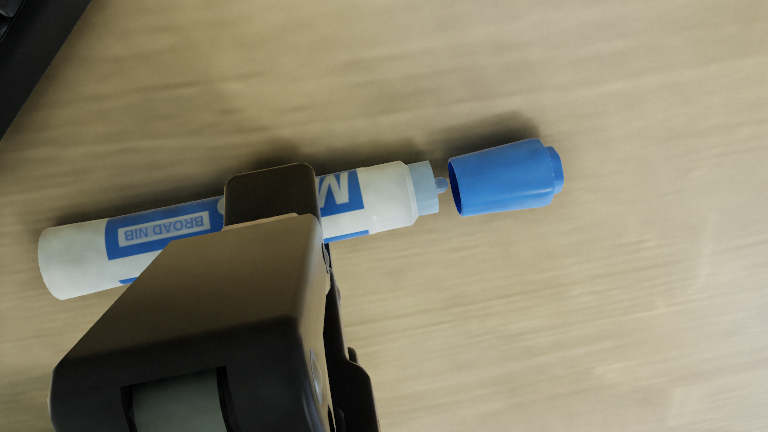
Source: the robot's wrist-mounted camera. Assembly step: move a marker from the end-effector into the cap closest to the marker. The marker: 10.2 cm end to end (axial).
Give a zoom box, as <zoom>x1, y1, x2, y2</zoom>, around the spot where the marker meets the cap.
<zoom>300, 50, 520, 270</zoom>
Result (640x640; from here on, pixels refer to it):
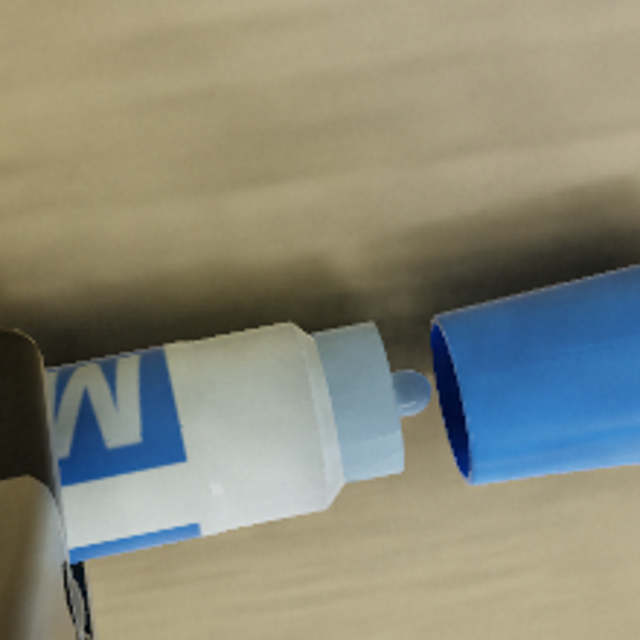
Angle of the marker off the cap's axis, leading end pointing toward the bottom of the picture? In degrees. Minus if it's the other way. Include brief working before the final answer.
Leading end at (430, 387)
20 mm back along its center line: (211, 431)
If it were straight, that would be at (211, 433)
The difference has a component of 1.4 px toward the top of the picture
At about 11.27 px/mm, that's 1.4 / 11.27 = 0.1 mm
Its tail end leans asin(0.1 / 20) = 0° that way
=> 0
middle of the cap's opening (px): (451, 401)
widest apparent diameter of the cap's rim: 157 px
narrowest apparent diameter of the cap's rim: 23 px
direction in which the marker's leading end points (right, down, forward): [0.98, -0.20, 0.04]
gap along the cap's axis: 1.5 mm
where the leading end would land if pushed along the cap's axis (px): (447, 384)
